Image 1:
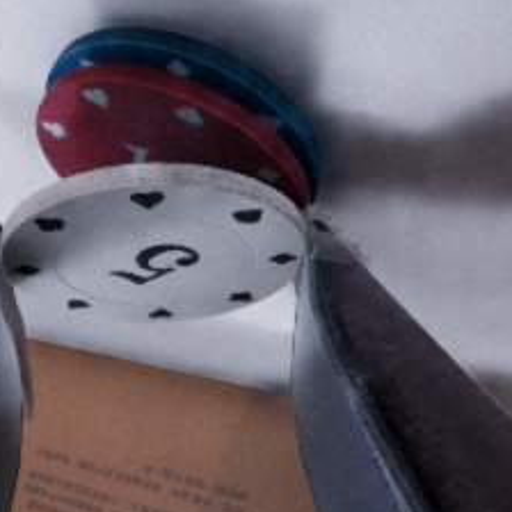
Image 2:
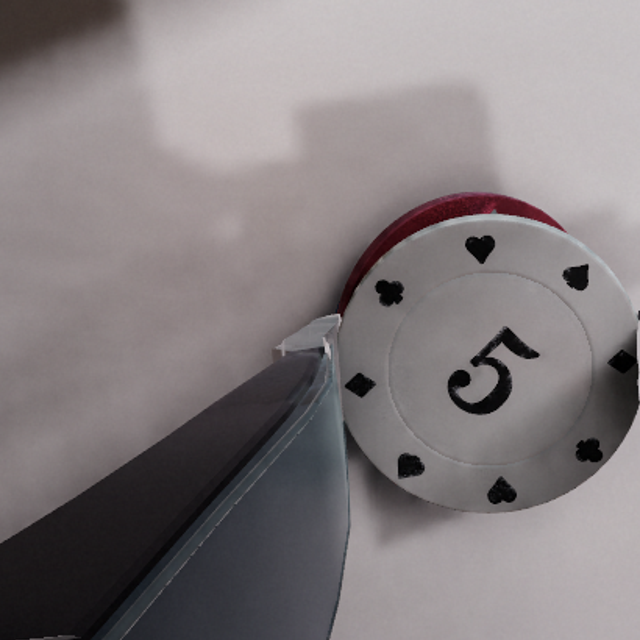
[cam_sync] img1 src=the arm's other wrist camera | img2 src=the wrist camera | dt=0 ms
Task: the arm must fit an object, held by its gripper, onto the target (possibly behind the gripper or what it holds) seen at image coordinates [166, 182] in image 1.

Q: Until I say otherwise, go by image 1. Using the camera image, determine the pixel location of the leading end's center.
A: (155, 244)
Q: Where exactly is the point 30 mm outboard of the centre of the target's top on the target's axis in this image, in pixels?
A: (73, 377)
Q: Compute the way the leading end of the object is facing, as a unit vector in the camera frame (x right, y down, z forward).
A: [-0.05, -0.90, 0.44]
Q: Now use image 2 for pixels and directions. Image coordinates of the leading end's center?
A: (490, 362)
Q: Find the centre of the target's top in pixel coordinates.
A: (476, 332)
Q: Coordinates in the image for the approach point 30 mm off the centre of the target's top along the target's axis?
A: (588, 413)
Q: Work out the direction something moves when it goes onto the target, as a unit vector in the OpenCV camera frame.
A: [-0.42, -0.15, 0.89]
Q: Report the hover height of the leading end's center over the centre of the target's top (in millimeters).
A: 9.8 mm
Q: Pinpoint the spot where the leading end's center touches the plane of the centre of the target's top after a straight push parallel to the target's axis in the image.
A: (460, 340)
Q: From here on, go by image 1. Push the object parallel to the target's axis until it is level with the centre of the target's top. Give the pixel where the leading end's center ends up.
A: (183, 185)
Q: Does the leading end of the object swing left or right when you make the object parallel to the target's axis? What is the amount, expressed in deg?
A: Right, 22.9°
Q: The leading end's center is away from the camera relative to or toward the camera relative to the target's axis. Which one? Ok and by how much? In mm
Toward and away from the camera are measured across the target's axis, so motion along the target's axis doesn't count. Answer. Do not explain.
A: Toward, 1.2 mm
